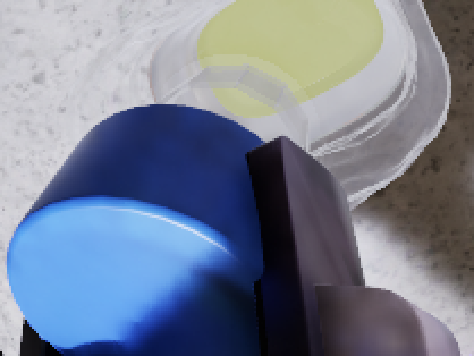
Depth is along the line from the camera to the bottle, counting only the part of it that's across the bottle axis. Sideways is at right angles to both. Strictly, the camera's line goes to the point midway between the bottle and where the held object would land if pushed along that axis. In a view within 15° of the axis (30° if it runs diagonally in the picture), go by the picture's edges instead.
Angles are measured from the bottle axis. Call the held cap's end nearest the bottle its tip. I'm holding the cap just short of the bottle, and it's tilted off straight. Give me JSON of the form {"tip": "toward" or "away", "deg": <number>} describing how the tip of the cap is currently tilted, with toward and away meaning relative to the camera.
{"tip": "toward", "deg": 16}
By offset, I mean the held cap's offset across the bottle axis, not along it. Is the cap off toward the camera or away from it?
away
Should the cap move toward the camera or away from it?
toward
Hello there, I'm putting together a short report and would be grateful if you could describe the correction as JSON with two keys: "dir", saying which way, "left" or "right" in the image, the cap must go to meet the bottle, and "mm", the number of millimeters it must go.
{"dir": "right", "mm": 2}
